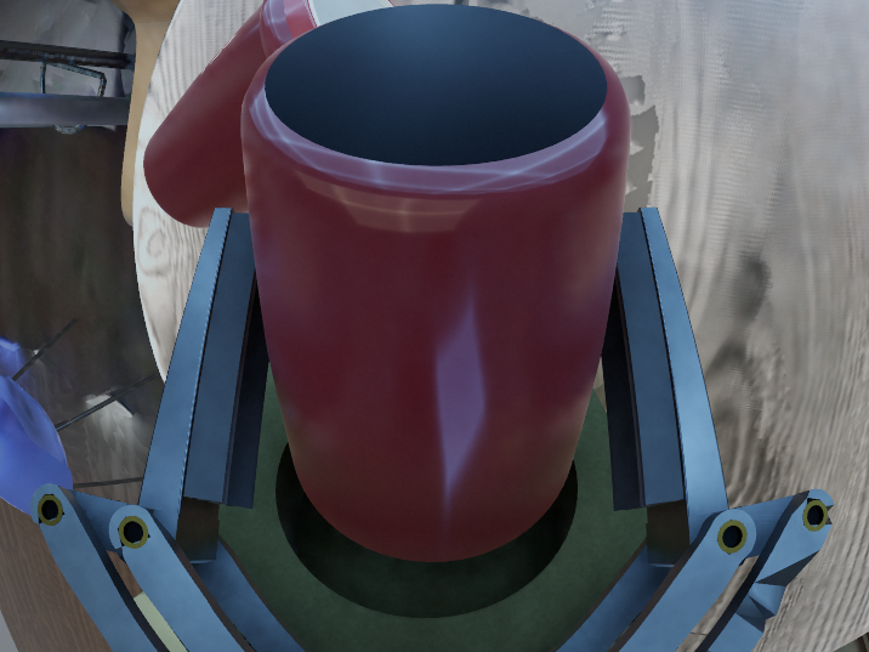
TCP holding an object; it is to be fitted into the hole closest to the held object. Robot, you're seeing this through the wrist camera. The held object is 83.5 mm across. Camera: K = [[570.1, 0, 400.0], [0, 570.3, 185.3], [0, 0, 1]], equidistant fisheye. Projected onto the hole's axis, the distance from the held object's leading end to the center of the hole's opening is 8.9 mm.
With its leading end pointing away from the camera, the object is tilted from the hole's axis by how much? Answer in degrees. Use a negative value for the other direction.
+8

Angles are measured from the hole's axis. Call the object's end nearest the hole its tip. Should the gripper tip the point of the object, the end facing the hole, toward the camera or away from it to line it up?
Toward the camera

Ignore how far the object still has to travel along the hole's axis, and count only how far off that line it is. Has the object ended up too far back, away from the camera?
Yes

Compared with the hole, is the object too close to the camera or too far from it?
Too far

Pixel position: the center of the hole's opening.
[426, 476]

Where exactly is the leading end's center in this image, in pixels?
[433, 424]

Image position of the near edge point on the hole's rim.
[424, 618]

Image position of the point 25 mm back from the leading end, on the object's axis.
[433, 381]

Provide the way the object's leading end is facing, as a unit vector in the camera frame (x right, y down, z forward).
[0.04, 0.78, 0.63]

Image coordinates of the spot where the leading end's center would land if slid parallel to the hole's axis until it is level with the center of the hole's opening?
[432, 441]

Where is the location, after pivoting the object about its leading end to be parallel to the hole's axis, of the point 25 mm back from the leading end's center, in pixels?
[433, 370]
